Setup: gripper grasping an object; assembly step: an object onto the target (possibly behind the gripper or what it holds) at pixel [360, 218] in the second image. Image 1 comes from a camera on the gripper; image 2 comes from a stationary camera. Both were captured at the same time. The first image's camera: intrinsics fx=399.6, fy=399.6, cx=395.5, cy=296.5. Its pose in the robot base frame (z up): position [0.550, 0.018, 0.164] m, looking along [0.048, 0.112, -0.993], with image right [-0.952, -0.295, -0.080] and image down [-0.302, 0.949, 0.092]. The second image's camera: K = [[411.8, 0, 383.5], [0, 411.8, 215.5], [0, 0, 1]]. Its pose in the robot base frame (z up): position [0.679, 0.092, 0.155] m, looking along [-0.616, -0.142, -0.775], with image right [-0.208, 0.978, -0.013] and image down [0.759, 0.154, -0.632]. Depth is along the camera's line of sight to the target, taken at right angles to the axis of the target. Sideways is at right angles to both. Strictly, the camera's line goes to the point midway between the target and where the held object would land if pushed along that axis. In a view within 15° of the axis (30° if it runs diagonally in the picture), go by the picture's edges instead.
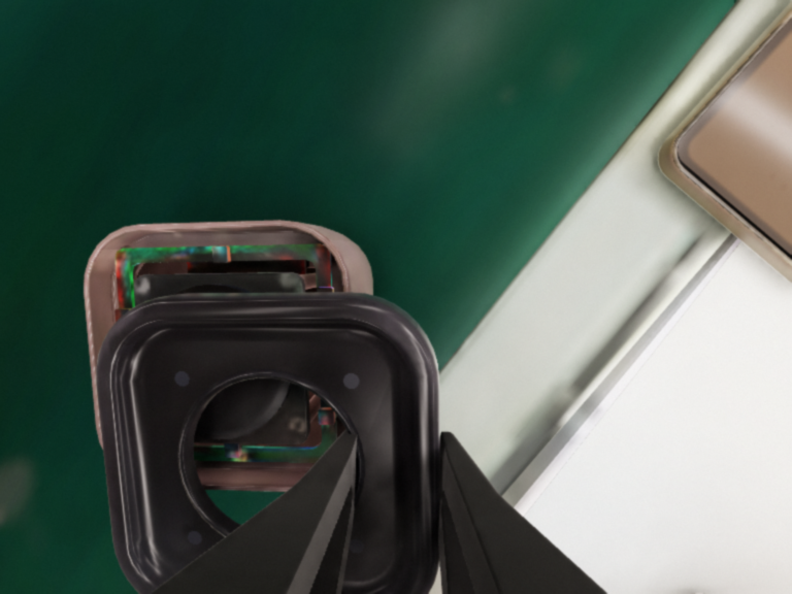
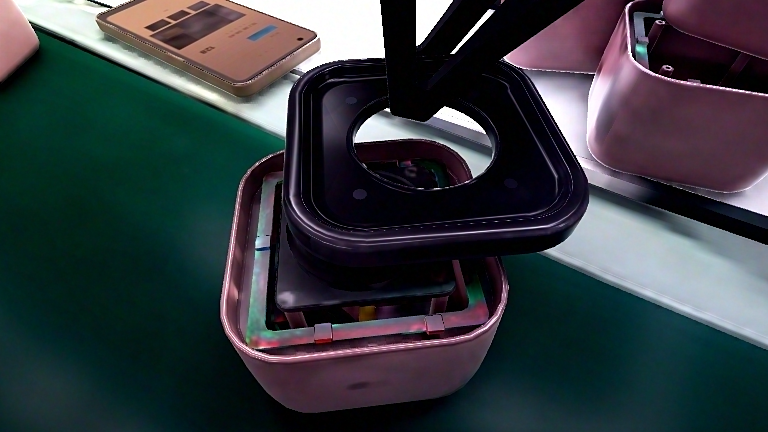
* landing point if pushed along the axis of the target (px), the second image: (421, 165)
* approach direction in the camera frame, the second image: [0.01, 0.63, 0.77]
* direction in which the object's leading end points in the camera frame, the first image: [0.09, -0.11, 0.99]
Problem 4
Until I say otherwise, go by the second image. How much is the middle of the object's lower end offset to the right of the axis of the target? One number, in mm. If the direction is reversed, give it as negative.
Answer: 20
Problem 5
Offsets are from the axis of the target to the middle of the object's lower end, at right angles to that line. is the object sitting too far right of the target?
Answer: yes
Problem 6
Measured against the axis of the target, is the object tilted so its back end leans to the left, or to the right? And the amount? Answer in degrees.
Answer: 1 deg right
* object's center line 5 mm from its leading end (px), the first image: (268, 463)
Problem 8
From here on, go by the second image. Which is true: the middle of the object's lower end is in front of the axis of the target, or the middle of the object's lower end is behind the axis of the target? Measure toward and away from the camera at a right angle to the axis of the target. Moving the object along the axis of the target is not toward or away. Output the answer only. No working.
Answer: behind
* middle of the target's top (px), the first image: (212, 364)
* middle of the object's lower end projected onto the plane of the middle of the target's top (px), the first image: (286, 441)
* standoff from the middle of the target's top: 8 mm
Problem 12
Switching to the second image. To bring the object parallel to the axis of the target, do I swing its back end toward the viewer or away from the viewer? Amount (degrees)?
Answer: 1 deg away
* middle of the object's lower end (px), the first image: (276, 454)
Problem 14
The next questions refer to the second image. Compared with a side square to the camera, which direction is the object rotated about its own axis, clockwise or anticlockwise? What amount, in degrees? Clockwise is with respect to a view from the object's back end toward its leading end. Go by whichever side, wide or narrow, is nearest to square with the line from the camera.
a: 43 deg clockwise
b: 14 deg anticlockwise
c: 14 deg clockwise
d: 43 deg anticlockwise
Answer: b
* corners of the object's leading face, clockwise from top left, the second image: (292, 79), (511, 68), (607, 246), (282, 274)
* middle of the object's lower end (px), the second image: (422, 148)
